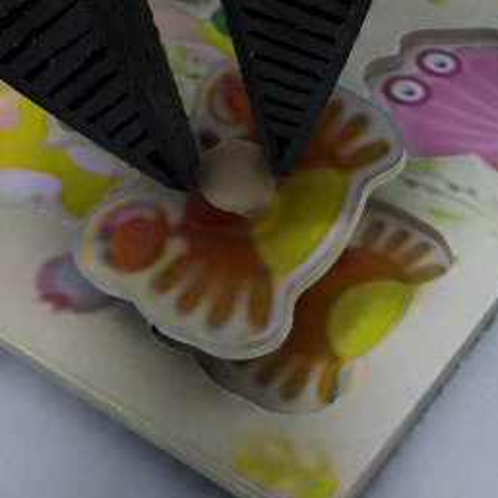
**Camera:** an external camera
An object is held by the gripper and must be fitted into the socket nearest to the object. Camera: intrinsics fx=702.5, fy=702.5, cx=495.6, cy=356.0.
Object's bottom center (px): [248, 201]
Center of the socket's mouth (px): [308, 280]
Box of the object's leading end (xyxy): [83, 68, 403, 358]
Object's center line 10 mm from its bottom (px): [232, 171]
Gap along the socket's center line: 18.7 mm
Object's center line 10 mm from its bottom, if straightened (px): [241, 161]
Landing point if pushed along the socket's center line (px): [259, 265]
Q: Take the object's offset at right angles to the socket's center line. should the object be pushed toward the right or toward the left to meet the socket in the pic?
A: toward the right
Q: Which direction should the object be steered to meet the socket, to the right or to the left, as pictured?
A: It should be steered to the right.
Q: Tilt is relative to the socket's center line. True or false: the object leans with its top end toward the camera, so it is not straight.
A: True
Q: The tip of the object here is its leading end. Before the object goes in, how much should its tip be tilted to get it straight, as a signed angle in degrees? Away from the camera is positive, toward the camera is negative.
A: -13°
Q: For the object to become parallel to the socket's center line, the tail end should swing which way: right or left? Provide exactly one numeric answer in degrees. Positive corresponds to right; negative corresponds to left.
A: 10
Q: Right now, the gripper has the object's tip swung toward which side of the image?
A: Right
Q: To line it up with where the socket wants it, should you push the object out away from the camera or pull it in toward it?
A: Pull in
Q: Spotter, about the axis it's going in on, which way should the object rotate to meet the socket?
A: Clockwise
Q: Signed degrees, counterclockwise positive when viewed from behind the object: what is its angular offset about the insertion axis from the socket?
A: +4
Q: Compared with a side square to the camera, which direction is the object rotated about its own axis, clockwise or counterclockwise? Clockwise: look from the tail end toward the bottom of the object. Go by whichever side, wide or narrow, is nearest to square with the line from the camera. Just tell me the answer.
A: Counterclockwise
